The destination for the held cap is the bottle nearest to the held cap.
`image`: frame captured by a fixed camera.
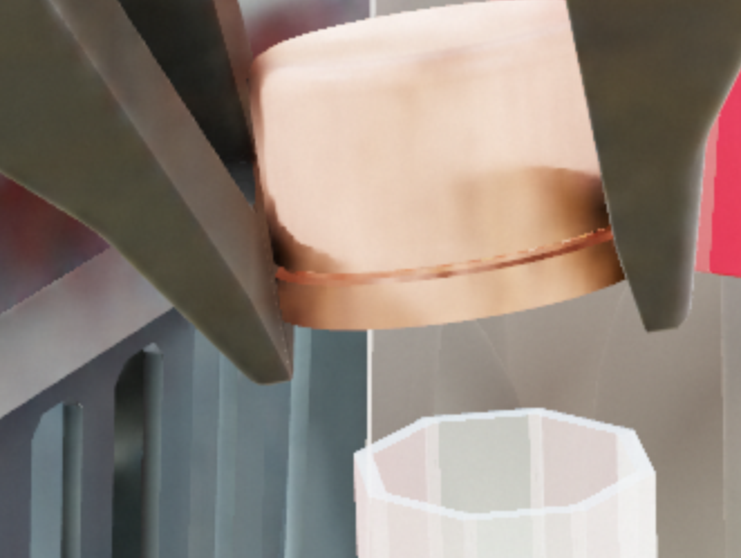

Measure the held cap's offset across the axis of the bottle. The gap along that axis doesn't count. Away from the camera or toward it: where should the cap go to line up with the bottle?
Toward it

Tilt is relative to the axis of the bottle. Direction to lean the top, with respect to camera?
Toward the camera.

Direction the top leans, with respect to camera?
Away from the camera.

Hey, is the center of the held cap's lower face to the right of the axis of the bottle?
No

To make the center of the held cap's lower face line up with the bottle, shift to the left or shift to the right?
Right

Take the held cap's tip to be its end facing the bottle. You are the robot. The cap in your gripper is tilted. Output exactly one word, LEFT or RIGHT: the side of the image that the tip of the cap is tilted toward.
RIGHT

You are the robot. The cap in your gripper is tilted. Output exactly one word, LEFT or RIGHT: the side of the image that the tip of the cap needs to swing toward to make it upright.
LEFT

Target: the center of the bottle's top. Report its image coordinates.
(503, 463)

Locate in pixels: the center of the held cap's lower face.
(463, 285)

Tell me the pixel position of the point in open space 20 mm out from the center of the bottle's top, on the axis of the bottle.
(496, 222)

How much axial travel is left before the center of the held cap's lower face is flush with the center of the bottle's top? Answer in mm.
12.5 mm

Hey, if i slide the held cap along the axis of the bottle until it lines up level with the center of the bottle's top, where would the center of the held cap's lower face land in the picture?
(468, 432)
